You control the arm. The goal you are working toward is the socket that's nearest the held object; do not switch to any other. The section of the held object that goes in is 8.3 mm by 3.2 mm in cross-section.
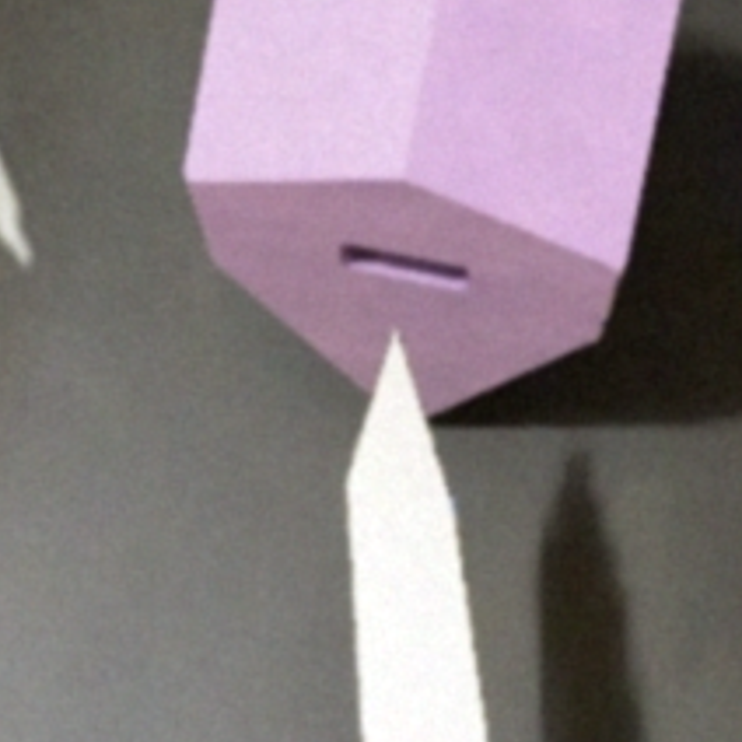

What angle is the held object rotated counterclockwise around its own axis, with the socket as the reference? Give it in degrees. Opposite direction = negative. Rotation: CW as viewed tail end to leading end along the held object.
3
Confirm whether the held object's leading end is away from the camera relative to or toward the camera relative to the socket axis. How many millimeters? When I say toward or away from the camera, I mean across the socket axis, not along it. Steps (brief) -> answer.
Leading end at (395, 327), socket at (404, 267)
Gap along the axis ≈ 5.9 mm
Pushed straight in, it lands at (409, 259)
Its miss has a component of 9.0 px toward the camera
Scale that way ≈ 3.6 px/mm
Offset = 9.0 / 3.6 = 2.5 mm
Final answer: toward, 2.5 mm
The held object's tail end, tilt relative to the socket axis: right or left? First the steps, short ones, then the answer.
Leading end at (395, 327)
20 mm back along its center line: (402, 560)
If it were straight, that would be at (351, 556)
The difference has a component of 51.0 px right
At about 11.26 px/mm, that's 51.0 / 11.26 = 4.5 mm
Its tail end leans asin(4.5 / 20) = 13° that way, so its leading end points left
Final answer: right
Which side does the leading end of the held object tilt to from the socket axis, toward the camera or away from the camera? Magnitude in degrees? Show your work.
If it were straight, the held object would be seen about 75° from end-on
It's seen about 74° from end-on
Its tail end leans 75 - 74 = 1° toward the camera, so its leading end points away from the camera
Final answer: away, 1°
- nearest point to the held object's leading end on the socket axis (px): (391, 334)
